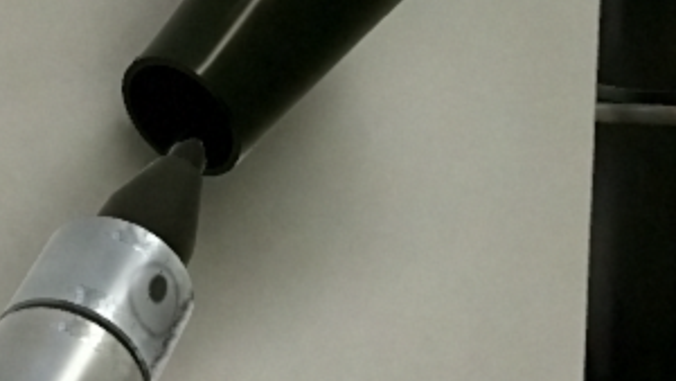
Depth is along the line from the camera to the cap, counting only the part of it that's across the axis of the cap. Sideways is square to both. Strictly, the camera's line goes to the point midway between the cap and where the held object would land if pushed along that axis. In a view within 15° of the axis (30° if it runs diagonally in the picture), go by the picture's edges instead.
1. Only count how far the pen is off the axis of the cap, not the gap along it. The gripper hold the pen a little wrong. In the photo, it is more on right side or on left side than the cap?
Right side
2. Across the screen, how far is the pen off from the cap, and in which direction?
3.1 mm to the right
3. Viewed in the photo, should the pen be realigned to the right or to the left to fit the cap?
Left
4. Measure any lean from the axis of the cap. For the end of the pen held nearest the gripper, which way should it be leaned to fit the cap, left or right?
left
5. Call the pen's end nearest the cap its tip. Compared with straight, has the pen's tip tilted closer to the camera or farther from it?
Farther from the camera.
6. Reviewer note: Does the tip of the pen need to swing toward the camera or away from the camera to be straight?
The tip needs to swing 16° toward the camera.
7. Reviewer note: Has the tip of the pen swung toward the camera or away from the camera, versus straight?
The tip has swung 16° away from the camera.
